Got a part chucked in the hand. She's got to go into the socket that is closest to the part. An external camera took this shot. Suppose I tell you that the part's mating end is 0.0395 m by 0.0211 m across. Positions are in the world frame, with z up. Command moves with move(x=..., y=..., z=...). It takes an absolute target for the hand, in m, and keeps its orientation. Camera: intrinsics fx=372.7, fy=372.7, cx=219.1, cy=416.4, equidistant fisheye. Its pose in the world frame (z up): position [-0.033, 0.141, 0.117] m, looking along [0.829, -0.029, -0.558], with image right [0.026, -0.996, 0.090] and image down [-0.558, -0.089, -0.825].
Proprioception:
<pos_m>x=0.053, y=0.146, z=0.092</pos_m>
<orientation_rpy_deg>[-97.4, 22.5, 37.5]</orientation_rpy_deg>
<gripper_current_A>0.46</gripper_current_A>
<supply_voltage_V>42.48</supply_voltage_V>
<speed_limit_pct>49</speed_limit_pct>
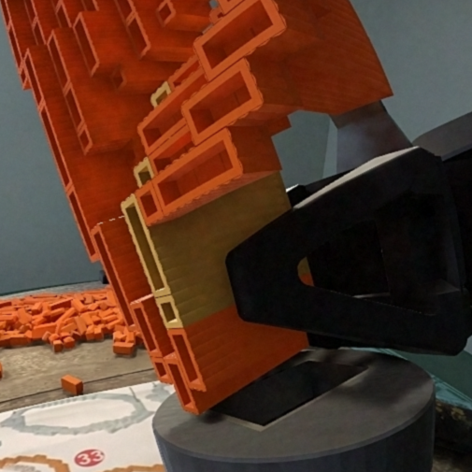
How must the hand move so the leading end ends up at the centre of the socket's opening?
move(x=0.054, y=0.135, z=0.089)
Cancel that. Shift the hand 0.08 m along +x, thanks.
move(x=0.133, y=0.146, z=0.092)
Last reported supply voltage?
42.48 V
